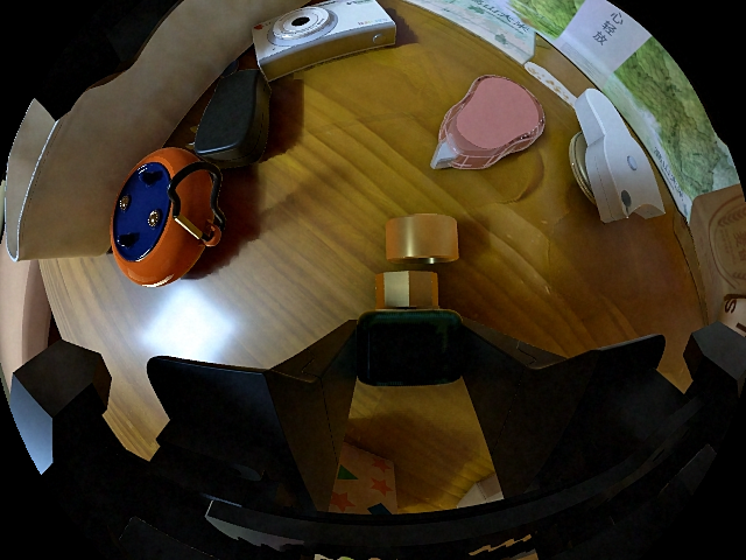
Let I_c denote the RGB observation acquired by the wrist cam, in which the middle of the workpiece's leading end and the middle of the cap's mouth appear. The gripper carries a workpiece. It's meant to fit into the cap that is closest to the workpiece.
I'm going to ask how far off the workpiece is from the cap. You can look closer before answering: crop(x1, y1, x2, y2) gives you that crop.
crop(290, 210, 500, 420)
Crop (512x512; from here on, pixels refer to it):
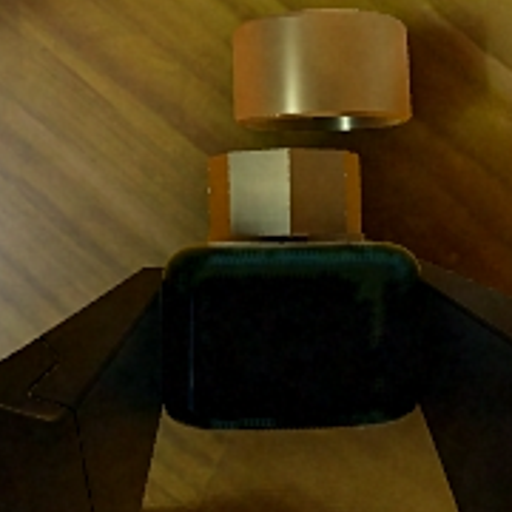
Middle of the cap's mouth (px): [323, 124]
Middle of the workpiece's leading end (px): [284, 154]
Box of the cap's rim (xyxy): [244, 116, 400, 130]
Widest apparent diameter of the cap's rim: 156 px
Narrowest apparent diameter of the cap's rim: 13 px
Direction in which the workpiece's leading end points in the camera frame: [0.00, -0.99, 0.10]
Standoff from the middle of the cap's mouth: 5 mm
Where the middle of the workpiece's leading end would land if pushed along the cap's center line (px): [283, 123]
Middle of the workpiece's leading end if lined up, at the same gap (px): [323, 154]
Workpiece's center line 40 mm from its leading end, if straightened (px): [286, 384]

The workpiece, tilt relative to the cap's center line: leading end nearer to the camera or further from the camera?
Further

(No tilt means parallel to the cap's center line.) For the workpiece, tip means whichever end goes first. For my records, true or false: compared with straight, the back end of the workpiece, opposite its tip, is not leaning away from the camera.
True

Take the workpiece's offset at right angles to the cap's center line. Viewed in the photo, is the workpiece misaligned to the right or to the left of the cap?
Left

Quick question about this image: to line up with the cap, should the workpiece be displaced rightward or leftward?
It should be displaced rightward.

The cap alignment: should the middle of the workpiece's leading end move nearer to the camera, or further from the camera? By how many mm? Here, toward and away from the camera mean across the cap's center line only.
Can't tell exactly from this view: somewhere between 15 mm nearer and 7 mm further. I'd look again from closer, or from another side.
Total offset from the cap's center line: 7 mm
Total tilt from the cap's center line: 5°
